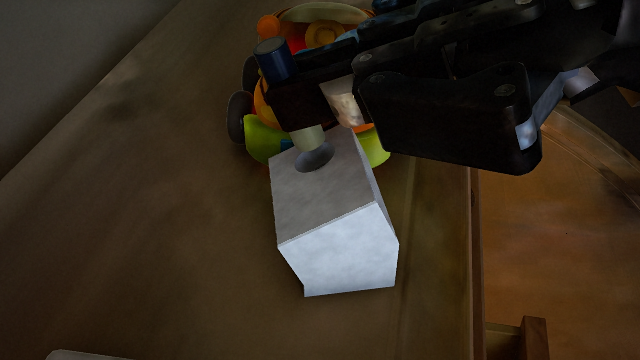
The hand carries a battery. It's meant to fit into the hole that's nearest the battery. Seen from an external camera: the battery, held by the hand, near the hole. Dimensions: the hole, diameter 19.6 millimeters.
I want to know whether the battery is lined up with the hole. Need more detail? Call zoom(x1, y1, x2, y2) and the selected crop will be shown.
zoom(220, 20, 410, 210)
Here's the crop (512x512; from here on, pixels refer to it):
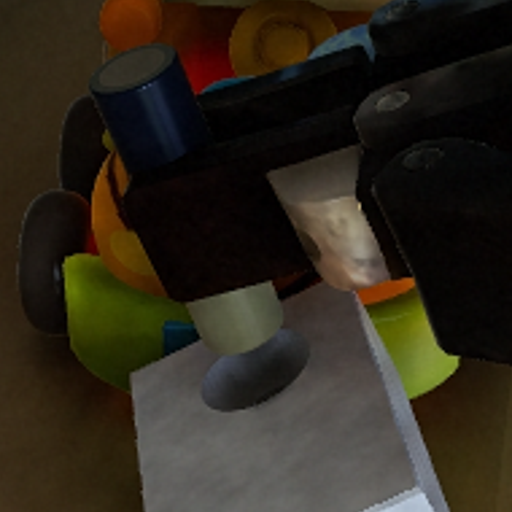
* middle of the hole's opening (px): [255, 369]
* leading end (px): [246, 334]
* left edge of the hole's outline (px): [202, 400]
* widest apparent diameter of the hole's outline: 122 px
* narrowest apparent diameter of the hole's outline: 63 px
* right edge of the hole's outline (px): [308, 339]
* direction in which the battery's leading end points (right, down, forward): [0.32, 0.73, 0.60]
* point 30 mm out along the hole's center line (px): [169, 222]
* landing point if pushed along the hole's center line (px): [253, 345]
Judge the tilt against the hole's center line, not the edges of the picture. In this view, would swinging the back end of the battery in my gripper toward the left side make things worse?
No
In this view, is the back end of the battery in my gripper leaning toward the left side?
No
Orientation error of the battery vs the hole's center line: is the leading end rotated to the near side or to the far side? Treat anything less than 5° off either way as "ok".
ok
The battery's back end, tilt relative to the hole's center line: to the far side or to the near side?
near side
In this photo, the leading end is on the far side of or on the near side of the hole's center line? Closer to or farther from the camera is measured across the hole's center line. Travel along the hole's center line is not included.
far side
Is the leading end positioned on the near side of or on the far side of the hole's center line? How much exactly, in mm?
far side, 6.9 mm
